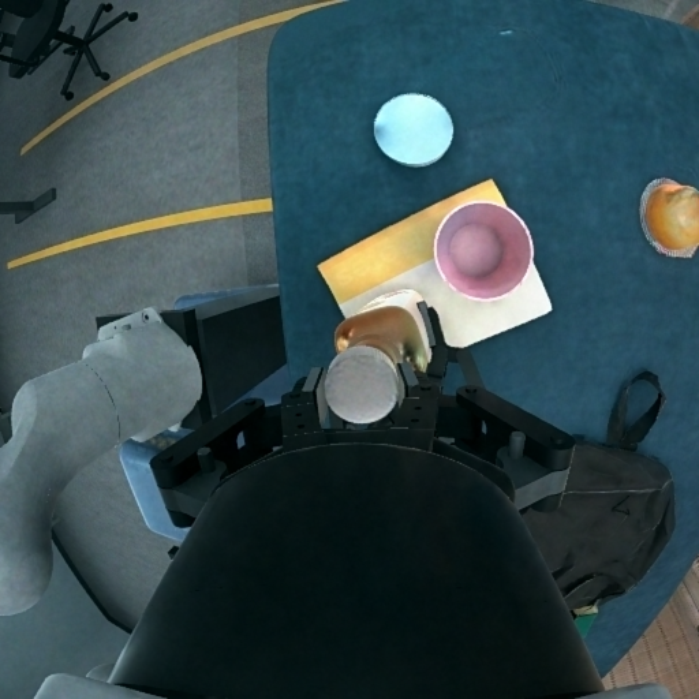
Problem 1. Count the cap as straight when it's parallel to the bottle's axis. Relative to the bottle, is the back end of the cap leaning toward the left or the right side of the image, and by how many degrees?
Toward the right side, 12.4 degrees
